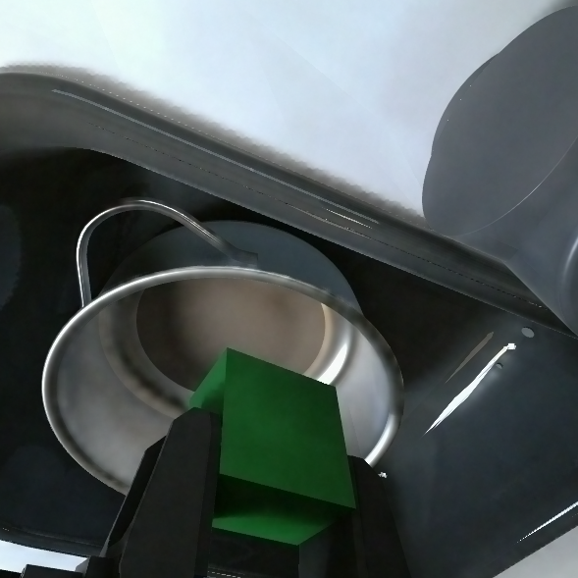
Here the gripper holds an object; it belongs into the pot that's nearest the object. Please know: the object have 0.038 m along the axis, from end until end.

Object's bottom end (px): (261, 393)
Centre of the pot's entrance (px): (223, 422)
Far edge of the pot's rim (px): (224, 514)
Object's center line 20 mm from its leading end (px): (262, 450)
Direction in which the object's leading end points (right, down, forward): [0.00, -0.69, 0.72]
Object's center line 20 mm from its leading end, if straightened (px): (262, 445)
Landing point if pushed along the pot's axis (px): (261, 381)
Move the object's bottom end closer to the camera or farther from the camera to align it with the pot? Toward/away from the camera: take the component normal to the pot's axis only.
Farther
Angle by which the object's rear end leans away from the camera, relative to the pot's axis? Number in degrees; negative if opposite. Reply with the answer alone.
+7
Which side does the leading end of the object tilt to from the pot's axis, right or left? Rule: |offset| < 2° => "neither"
neither
